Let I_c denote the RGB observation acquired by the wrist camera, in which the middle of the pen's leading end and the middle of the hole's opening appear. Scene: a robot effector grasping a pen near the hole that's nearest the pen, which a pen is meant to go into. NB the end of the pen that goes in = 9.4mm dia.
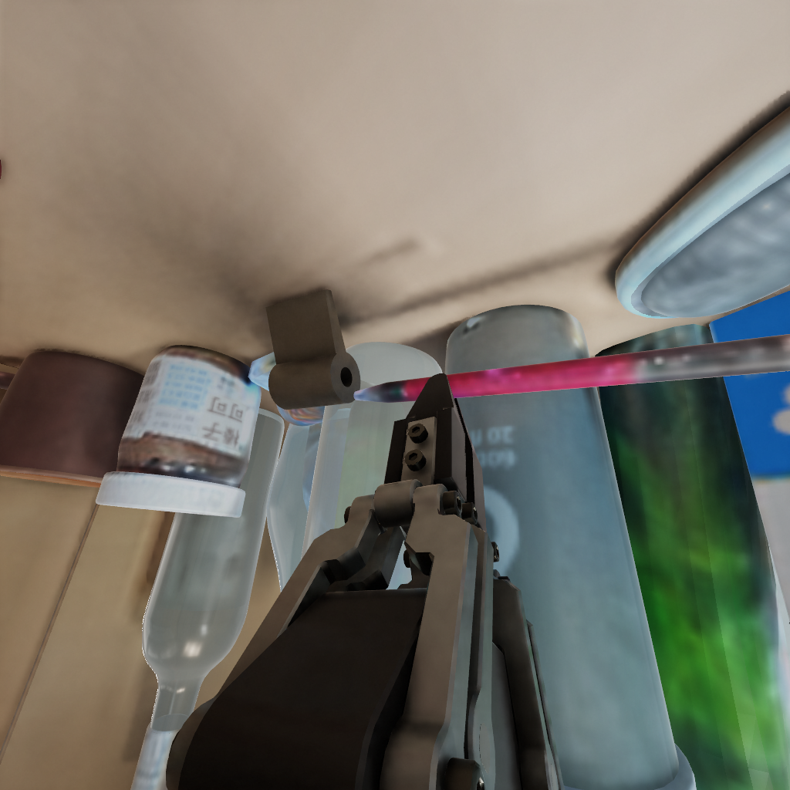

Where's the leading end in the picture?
(356, 395)
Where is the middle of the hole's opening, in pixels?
(346, 377)
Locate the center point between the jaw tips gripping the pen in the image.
(442, 381)
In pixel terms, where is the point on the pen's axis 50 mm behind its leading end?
(452, 386)
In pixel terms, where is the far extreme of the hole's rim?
(352, 376)
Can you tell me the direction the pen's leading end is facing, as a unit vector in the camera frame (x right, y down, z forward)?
[-0.85, 0.08, 0.53]
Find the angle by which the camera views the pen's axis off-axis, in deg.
52°
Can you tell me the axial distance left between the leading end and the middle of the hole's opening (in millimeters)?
6 mm
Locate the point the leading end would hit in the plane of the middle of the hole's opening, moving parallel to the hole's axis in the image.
(345, 397)
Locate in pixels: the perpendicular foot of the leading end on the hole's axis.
(357, 375)
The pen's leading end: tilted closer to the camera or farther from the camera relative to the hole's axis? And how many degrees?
Farther, 5°
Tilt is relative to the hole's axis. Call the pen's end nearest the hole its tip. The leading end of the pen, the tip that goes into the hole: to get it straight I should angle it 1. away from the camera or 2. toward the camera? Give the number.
2
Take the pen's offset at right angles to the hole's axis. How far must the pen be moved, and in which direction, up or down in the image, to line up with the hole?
10 mm up
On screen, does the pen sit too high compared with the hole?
No
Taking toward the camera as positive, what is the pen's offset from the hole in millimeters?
3 mm
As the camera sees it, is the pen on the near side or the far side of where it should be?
the near side
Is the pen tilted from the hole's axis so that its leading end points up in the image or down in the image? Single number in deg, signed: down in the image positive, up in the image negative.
-1
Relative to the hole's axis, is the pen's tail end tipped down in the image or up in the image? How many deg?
Down, 1°
